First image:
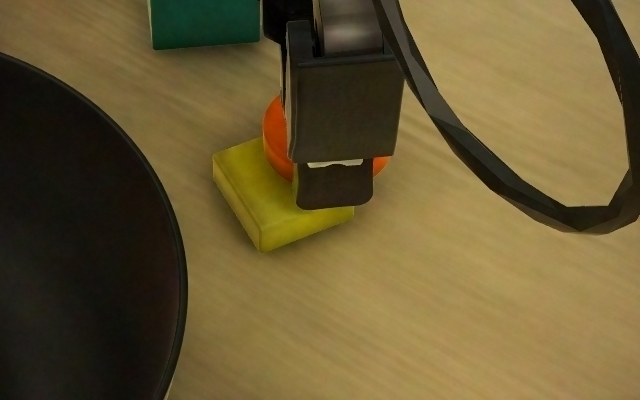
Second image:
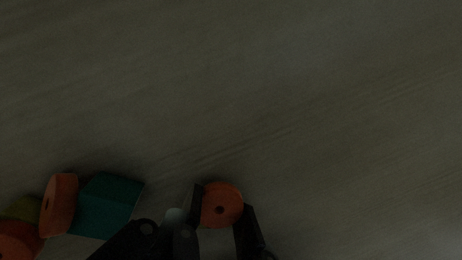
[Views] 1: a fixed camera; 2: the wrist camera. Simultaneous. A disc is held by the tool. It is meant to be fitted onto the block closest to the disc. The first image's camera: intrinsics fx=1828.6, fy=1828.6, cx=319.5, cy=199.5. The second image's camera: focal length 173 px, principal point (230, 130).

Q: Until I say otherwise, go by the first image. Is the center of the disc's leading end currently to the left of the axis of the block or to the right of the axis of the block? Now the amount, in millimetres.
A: 12 mm right

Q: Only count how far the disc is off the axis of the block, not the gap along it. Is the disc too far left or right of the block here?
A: right

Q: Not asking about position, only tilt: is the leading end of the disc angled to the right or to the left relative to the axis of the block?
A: right

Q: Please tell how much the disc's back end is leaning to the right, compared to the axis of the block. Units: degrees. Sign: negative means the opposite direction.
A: -3

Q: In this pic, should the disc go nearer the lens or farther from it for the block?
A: Nearer

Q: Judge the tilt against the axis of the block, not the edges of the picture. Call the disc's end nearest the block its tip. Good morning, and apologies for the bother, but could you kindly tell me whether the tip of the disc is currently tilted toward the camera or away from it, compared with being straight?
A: Toward

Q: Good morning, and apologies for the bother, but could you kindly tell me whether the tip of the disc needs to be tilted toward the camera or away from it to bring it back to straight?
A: Away
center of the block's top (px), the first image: (283, 173)
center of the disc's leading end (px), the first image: (328, 146)
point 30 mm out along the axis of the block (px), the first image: (285, 100)
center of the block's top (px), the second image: (219, 214)
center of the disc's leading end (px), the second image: (218, 200)
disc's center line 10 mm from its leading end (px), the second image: (219, 210)
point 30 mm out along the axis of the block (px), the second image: (224, 249)
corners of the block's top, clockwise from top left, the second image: (201, 199), (240, 199), (235, 228), (198, 229)
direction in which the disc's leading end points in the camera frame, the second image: [-0.10, -0.33, 0.94]
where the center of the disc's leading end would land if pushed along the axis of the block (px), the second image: (218, 199)
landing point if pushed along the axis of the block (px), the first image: (328, 149)
